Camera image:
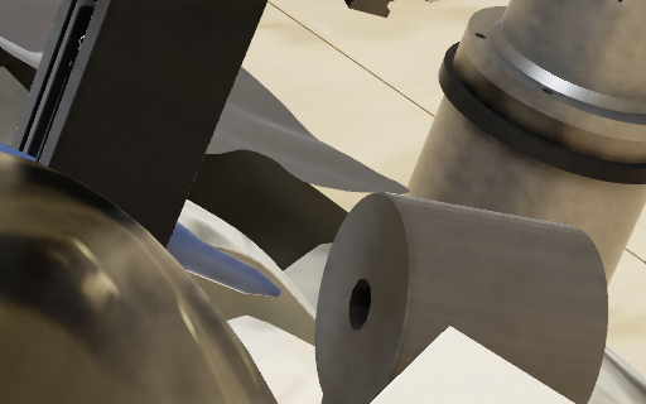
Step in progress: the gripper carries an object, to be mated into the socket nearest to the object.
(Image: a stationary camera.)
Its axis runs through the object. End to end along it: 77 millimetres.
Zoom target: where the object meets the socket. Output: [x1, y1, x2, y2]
[70, 14, 460, 404]
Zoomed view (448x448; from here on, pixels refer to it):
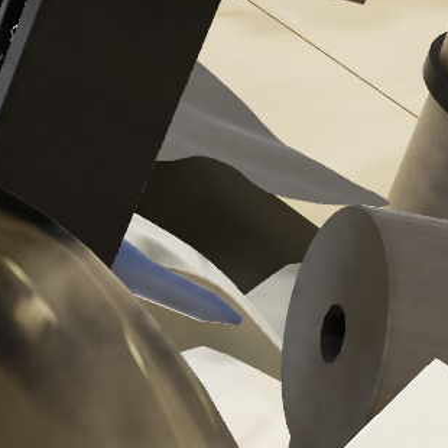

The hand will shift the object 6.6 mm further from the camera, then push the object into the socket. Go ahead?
Not yet. Swing the object's tail end 13° toward the bottom of the picture and 7° further from the camera, pivoting on its leading end. Then make that move, and push it straight in.

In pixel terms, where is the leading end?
(239, 320)

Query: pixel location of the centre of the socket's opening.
(332, 333)

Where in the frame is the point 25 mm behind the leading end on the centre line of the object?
(125, 270)

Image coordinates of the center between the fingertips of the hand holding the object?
(7, 245)

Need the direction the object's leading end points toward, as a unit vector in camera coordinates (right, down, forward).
[0.80, 0.38, 0.46]

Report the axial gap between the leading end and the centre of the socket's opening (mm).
21.6 mm

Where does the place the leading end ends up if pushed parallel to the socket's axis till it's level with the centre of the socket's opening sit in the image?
(346, 337)

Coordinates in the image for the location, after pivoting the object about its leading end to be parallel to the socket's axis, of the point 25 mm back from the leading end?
(110, 300)
